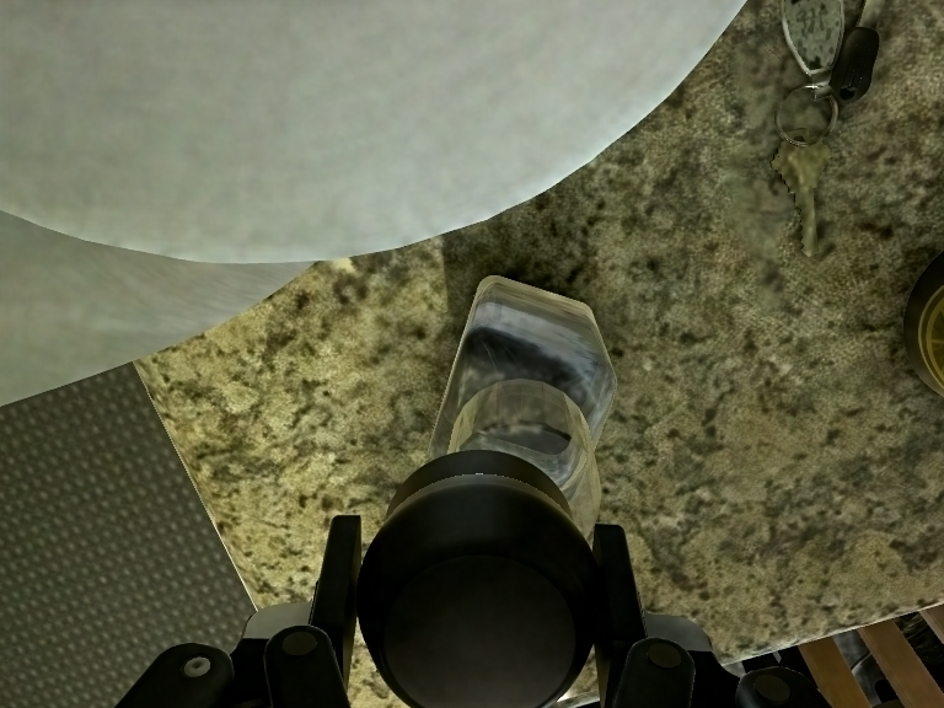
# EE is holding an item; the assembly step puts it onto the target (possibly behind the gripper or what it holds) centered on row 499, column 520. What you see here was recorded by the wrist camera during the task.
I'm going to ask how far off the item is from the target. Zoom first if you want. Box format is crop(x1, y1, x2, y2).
crop(260, 258, 710, 708)
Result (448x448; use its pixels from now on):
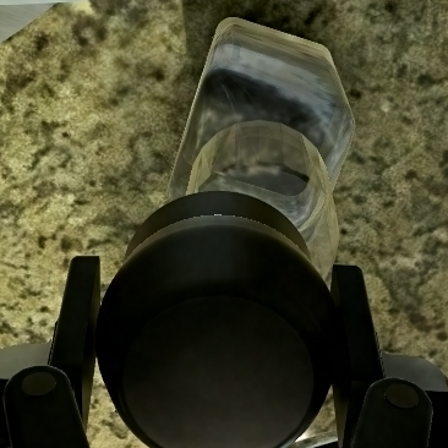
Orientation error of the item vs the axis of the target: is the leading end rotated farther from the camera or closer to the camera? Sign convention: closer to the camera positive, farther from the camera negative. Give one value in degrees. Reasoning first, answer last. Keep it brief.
If it were straight, the item would be seen about 28° from end-on
It's seen about 28° from end-on
Its tail end leans 28 - 28 = 0°
=> 0
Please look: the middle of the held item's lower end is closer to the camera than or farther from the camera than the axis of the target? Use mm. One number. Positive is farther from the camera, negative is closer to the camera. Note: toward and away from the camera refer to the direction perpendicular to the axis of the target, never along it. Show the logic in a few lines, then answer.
Leading end at (217, 279), target at (258, 239)
Gap along the axis ≈ 22.8 mm
Pushed straight on, it lands at (221, 240)
Its miss has a component of 2.6 px farther from the camera
Scale that way ≈ 3.34 px/mm
Offset = 2.6 / 3.34 = 0.8 mm
=> 0.8
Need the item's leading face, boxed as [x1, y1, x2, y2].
[121, 190, 313, 363]
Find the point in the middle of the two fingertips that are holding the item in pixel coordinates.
(216, 285)
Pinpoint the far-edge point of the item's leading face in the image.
(212, 363)
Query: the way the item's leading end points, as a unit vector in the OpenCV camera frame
[0.00, -0.27, 0.96]
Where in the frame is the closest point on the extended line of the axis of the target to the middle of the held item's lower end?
(258, 279)
